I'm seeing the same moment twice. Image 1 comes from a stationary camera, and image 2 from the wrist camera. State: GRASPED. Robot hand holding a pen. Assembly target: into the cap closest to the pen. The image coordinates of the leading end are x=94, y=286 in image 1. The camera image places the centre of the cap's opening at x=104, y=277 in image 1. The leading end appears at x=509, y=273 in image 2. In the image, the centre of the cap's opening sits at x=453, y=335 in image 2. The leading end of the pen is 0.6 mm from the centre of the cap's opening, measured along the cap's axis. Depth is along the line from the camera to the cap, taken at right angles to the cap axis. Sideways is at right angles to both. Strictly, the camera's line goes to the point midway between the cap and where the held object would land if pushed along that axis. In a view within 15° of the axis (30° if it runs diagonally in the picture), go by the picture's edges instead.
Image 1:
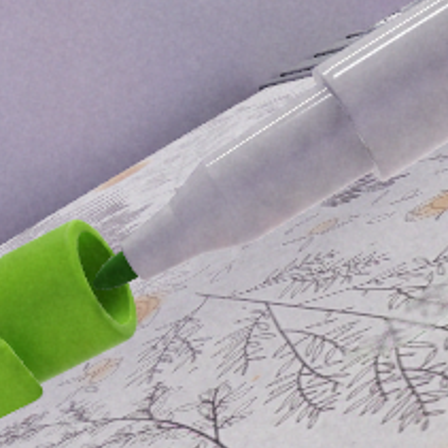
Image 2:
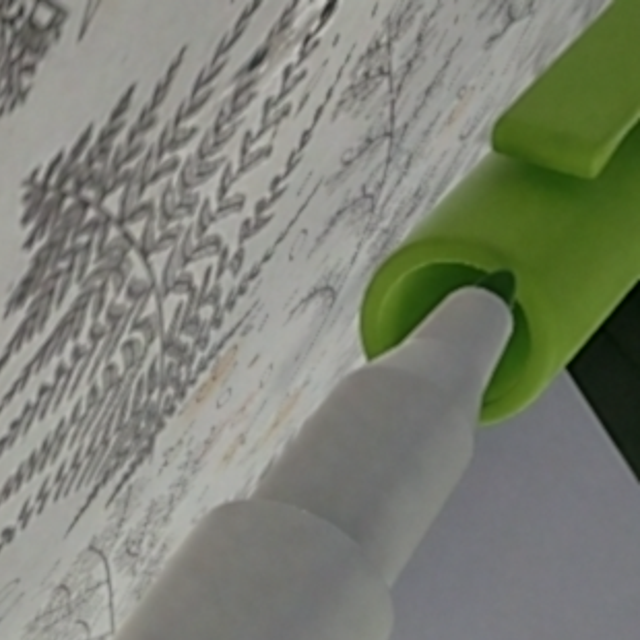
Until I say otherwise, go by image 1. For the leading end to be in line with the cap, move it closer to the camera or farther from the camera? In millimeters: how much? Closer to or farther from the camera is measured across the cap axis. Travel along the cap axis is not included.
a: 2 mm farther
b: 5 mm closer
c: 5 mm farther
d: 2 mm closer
c
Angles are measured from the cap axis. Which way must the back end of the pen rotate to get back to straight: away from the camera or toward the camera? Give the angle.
Toward the camera, 9°
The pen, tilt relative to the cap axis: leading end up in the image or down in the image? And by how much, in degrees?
down, 6°
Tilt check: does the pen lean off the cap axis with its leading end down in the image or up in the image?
down
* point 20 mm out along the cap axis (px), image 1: x=318, y=172
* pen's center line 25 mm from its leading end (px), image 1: x=362, y=116
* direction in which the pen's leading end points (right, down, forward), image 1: [-0.83, 0.51, 0.23]
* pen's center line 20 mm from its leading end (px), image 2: x=327, y=531
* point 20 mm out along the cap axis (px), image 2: x=277, y=526
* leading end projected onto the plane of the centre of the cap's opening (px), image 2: x=514, y=267
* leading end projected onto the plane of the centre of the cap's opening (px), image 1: x=87, y=290
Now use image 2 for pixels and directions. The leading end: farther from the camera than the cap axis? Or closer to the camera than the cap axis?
closer
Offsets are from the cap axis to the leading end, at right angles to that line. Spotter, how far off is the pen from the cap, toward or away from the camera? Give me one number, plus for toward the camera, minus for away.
+5 mm
